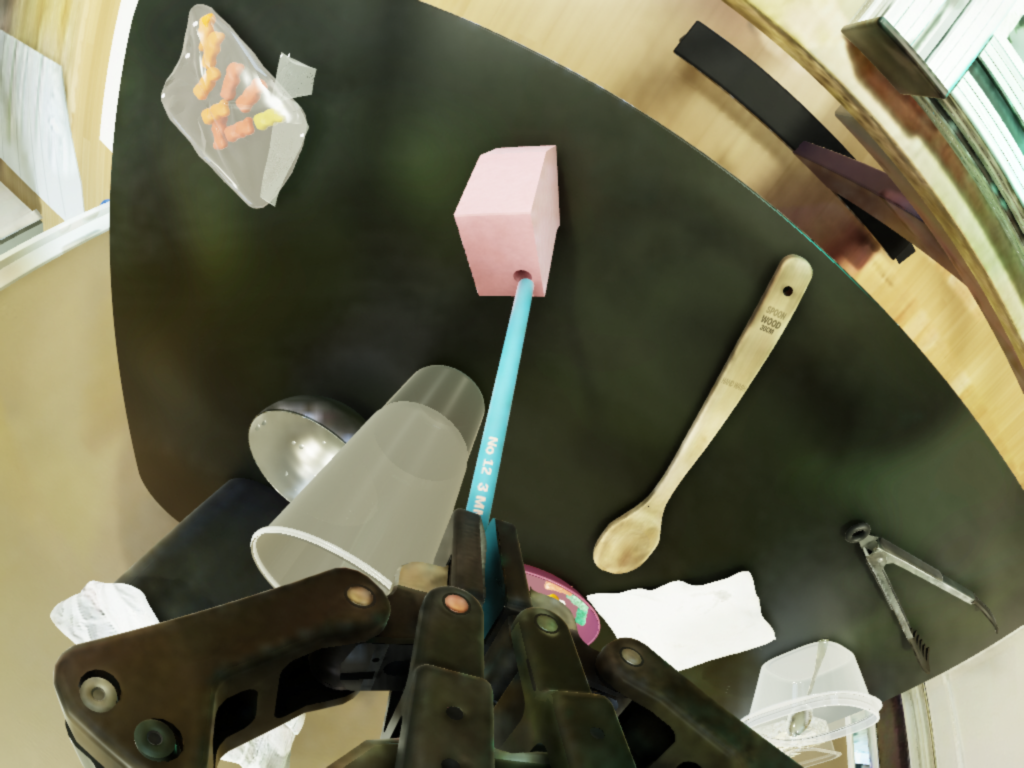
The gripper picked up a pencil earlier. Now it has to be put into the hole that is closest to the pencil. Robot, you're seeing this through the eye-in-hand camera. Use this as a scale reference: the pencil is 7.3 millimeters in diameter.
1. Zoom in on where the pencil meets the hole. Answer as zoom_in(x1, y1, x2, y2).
zoom_in(460, 260, 560, 360)
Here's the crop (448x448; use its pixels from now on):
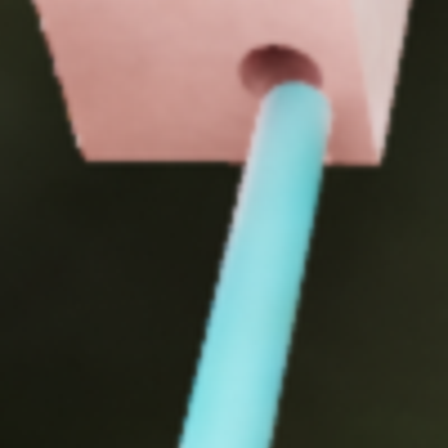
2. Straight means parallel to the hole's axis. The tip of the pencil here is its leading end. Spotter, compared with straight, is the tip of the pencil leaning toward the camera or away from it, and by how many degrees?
Away from the camera, 10°
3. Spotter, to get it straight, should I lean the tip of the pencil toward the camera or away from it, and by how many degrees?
Toward the camera, 10°
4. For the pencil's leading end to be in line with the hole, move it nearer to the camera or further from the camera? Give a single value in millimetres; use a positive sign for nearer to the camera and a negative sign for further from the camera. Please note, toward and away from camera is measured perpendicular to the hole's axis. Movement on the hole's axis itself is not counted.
-0.5
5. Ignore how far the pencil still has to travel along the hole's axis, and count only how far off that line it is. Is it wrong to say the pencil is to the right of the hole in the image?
No
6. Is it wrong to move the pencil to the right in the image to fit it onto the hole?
Yes
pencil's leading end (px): (297, 107)
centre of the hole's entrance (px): (280, 75)
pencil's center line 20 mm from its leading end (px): (271, 230)
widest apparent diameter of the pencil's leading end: 73 px
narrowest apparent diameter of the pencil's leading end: 58 px
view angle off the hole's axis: 45°
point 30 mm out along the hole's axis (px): (229, 298)
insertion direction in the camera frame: [0.17, -0.83, 0.53]
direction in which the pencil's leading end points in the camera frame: [0.15, -0.73, 0.67]
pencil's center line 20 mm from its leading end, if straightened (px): (264, 255)
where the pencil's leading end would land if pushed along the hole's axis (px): (304, 77)
